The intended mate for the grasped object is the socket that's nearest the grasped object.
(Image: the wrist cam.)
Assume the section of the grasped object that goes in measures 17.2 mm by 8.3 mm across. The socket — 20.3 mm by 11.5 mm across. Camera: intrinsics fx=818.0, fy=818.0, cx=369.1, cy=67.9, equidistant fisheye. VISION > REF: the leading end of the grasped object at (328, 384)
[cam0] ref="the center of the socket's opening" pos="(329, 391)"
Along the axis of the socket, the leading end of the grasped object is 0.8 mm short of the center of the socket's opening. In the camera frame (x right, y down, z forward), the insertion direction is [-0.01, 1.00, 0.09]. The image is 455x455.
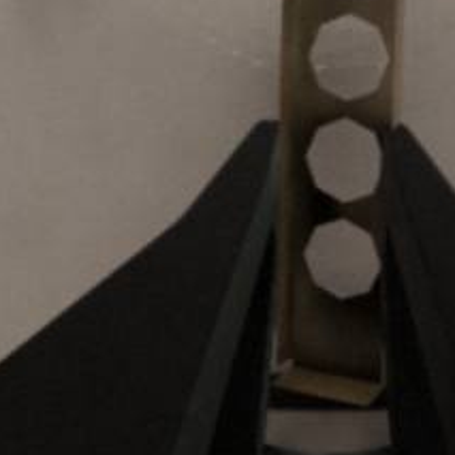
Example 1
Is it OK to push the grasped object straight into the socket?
Not yet. Turn the grasped object 23° counterclockwise, as seen from its rear end. Then push it straight in.
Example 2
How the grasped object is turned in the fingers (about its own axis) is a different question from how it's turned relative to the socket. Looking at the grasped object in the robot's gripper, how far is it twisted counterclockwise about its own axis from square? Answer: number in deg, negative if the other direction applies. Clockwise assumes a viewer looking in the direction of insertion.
-24
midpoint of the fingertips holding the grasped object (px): (331, 153)
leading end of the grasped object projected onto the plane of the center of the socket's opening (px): (328, 389)
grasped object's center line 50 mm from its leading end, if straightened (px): (328, 52)
